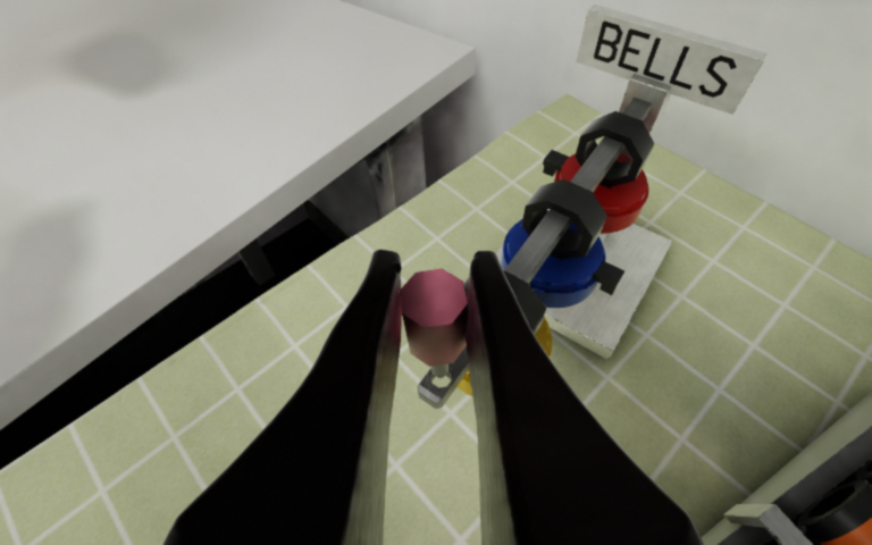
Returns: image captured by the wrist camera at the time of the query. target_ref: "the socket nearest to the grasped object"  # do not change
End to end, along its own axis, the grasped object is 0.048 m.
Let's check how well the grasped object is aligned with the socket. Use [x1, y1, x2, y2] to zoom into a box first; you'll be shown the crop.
[370, 310, 490, 430]
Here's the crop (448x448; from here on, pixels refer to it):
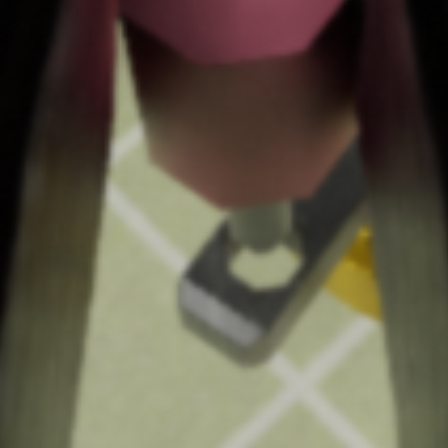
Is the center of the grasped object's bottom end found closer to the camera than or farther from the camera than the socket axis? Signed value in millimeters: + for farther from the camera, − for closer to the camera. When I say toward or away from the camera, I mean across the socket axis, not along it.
-1
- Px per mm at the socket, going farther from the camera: 11.2
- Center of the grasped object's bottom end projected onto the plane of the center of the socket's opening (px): (261, 254)
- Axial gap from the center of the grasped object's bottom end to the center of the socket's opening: 2 mm
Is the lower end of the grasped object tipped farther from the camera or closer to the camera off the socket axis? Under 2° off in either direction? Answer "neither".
neither
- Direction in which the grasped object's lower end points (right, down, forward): [0.04, 0.55, 0.83]
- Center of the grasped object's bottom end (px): (261, 243)
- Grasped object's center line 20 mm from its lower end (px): (252, 143)
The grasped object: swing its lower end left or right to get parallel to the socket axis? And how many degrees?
0.8° left
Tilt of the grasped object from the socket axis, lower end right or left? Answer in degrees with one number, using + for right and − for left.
+0.8
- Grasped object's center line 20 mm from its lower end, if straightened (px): (256, 138)
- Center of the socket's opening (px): (264, 248)
